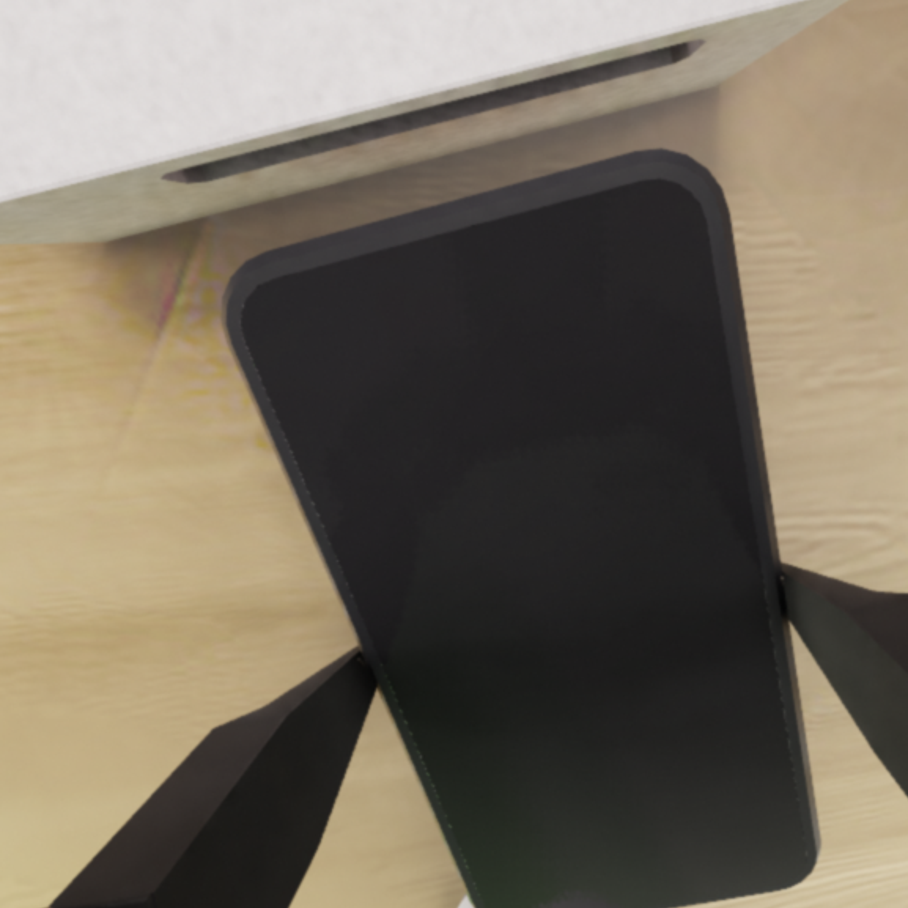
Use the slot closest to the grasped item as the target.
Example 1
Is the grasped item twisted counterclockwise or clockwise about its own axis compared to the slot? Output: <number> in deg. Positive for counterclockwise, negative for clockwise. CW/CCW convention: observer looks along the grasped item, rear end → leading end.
6

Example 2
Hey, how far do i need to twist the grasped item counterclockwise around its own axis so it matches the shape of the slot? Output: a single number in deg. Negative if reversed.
-6

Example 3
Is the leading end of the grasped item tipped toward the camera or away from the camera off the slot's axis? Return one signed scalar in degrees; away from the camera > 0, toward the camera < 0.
1

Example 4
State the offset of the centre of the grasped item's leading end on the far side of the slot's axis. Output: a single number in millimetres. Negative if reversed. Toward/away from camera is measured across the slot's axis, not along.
-2.0
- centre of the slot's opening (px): (440, 114)
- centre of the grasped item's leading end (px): (450, 203)
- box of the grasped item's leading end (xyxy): [228, 139, 675, 260]
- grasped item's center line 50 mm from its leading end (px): (530, 482)
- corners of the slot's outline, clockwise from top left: (149, 177), (713, 35), (684, 61), (195, 184)
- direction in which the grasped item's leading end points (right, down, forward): [-0.25, -0.93, -0.27]
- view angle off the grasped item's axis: 86 degrees
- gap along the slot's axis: 13.0 mm
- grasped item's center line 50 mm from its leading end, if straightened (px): (529, 481)
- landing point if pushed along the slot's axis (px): (425, 114)
